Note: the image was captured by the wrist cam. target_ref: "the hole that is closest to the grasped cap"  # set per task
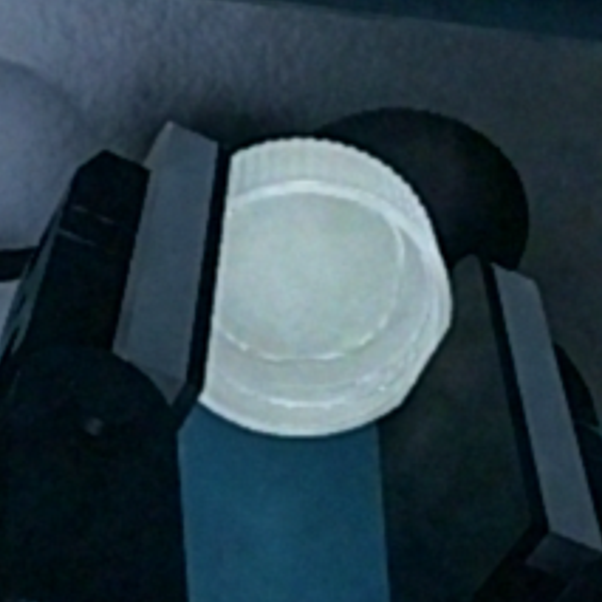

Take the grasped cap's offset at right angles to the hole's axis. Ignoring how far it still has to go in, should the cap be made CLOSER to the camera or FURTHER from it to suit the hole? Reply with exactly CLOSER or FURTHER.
FURTHER
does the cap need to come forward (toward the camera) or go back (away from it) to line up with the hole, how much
back, 0.8 mm
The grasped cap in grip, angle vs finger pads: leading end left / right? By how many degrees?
0 deg
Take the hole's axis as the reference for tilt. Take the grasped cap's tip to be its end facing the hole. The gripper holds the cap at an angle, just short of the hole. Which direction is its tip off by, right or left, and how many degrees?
Left, 3 degrees
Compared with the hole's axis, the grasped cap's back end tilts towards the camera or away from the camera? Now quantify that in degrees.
4 deg towards
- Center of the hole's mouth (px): (393, 225)
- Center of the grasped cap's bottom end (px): (299, 255)
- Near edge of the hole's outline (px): (390, 107)
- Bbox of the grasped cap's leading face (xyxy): [164, 134, 433, 369]
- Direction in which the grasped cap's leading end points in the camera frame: [0.01, -0.33, 0.94]
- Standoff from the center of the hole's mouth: 6.4 mm
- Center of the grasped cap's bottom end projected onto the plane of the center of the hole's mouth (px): (299, 222)
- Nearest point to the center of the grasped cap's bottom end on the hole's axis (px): (397, 259)
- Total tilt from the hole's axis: 4 deg
